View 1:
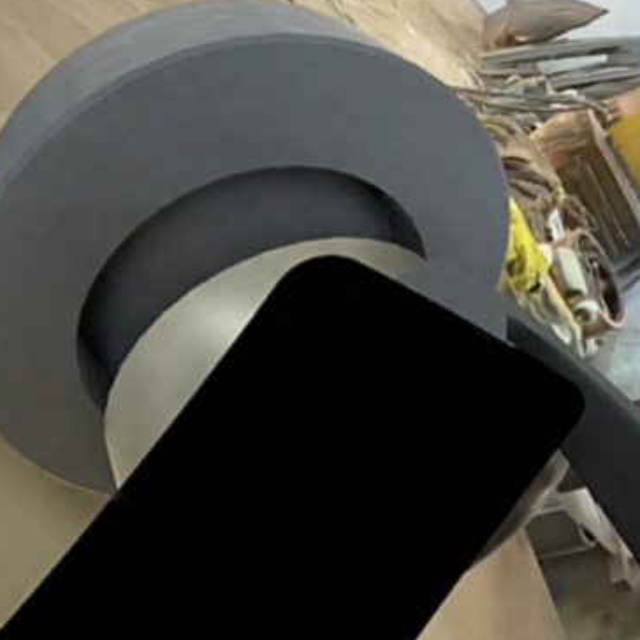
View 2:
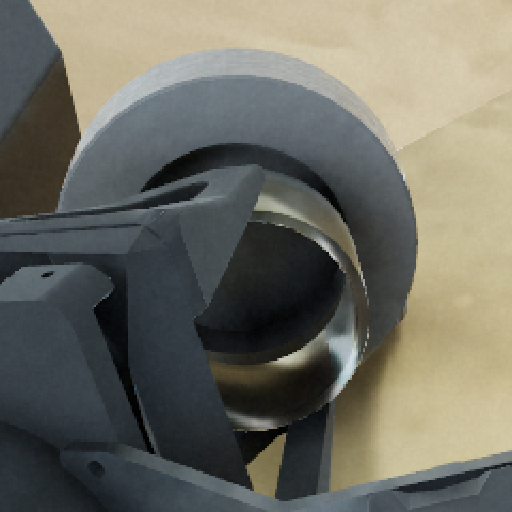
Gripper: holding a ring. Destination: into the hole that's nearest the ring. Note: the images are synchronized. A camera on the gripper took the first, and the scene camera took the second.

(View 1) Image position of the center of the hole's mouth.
[263, 334]
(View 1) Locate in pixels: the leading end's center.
[293, 397]
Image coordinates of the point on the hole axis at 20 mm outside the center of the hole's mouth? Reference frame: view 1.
[309, 432]
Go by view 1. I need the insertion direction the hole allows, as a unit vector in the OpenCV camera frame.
[-0.40, -0.74, 0.54]
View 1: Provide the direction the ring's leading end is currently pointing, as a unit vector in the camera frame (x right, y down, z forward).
[-0.43, -0.73, 0.53]
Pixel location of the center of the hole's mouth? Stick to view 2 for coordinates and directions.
[236, 251]
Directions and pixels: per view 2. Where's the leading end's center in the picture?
[245, 274]
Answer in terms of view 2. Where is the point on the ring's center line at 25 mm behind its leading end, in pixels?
[248, 316]
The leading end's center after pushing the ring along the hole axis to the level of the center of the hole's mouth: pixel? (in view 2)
[245, 256]
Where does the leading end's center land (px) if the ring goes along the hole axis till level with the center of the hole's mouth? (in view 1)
[267, 344]
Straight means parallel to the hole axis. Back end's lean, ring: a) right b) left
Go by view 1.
a
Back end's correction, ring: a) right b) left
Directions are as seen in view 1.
b
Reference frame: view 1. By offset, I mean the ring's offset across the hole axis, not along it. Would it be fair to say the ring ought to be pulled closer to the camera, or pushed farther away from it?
pulled
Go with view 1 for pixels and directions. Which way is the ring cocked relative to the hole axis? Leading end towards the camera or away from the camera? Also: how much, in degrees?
Towards, 1°
